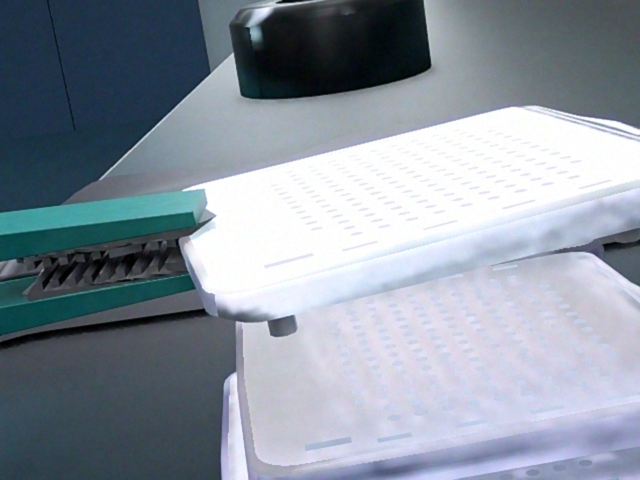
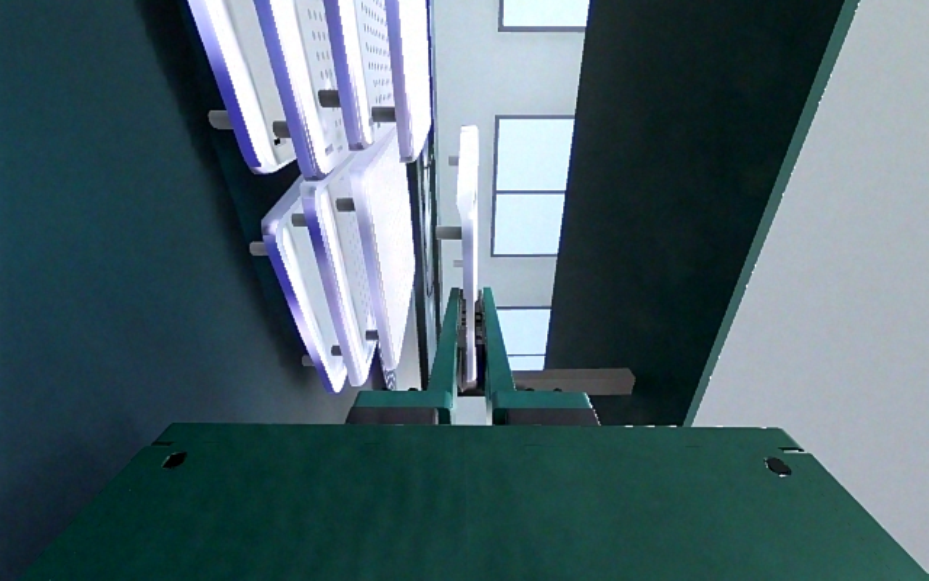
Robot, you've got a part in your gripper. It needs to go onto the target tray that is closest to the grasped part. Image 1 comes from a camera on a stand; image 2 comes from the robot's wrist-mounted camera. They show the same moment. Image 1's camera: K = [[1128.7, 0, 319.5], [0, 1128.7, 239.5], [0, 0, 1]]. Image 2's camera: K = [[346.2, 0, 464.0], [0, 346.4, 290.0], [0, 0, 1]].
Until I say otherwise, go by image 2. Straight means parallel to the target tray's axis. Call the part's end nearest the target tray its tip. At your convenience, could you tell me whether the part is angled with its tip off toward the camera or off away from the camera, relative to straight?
Away

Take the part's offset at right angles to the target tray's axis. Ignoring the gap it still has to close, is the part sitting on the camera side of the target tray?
Yes

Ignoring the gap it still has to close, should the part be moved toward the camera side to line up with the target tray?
No

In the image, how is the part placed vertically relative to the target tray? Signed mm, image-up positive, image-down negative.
-7.2 mm
